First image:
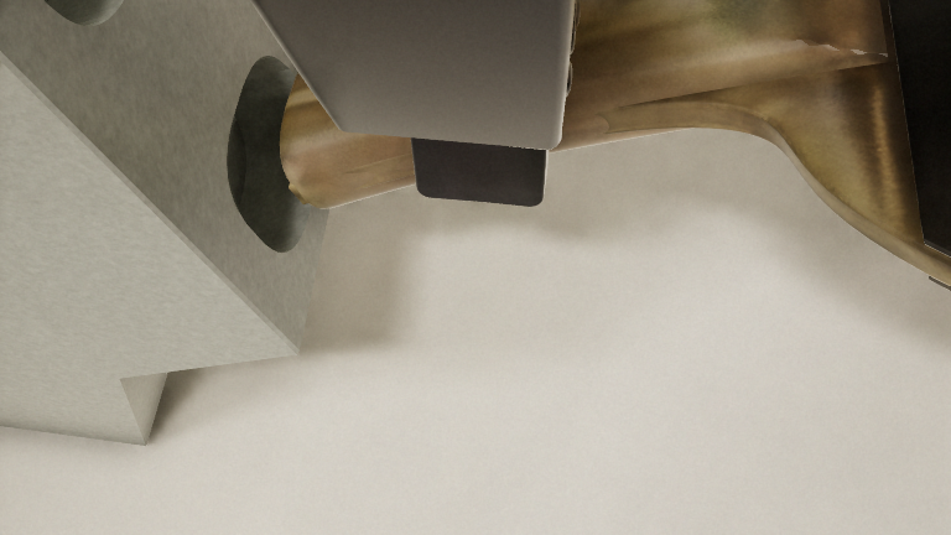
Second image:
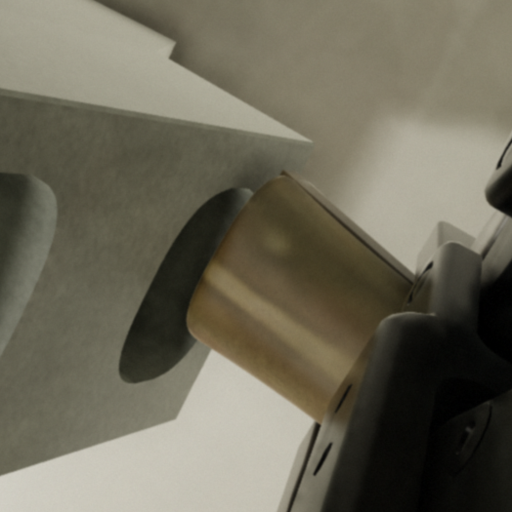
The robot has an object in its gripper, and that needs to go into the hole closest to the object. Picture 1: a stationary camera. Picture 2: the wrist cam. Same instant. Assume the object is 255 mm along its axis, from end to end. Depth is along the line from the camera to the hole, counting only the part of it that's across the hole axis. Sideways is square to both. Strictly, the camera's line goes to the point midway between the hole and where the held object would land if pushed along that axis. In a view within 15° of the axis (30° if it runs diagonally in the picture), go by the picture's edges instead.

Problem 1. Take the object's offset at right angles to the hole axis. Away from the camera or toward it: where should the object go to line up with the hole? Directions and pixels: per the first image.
Toward it
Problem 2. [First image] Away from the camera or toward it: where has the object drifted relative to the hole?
Away from it
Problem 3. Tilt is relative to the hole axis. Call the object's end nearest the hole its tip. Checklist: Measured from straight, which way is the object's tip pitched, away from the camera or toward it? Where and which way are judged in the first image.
The tip is pitched 4° away from the camera.
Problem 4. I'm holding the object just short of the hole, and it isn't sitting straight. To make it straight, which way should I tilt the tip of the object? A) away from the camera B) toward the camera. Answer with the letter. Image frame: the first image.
B
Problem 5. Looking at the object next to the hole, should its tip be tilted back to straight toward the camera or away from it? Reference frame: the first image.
Its tip should be tilted back toward the camera.
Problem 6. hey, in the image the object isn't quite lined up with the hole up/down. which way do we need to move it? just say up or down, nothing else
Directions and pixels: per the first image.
down
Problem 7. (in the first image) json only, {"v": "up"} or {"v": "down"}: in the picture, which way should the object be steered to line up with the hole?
{"v": "down"}
